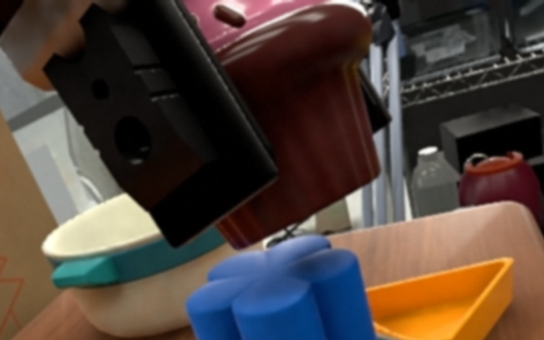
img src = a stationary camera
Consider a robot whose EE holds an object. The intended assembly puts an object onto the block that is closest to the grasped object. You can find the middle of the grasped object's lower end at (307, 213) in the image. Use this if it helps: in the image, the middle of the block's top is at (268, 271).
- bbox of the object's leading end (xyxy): [235, 174, 383, 252]
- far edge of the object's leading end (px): (307, 210)
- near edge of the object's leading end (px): (308, 217)
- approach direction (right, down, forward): [0.28, 0.85, 0.44]
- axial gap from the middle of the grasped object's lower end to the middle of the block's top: 11.0 mm
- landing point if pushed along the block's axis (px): (321, 262)
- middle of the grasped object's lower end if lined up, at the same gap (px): (253, 224)
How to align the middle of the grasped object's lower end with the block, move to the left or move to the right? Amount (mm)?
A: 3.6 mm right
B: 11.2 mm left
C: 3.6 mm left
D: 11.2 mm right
B
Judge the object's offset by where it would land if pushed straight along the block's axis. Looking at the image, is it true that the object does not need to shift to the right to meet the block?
Yes
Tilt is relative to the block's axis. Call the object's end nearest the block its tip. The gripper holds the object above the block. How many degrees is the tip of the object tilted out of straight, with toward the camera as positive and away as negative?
+16°
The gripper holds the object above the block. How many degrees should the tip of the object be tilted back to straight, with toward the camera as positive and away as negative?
-16°
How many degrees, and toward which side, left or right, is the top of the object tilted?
11 degrees, left
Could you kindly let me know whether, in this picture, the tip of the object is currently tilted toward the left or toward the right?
The tip is tilted toward the right.
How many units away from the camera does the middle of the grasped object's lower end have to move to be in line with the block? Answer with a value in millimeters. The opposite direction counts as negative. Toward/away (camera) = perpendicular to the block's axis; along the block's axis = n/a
3.8
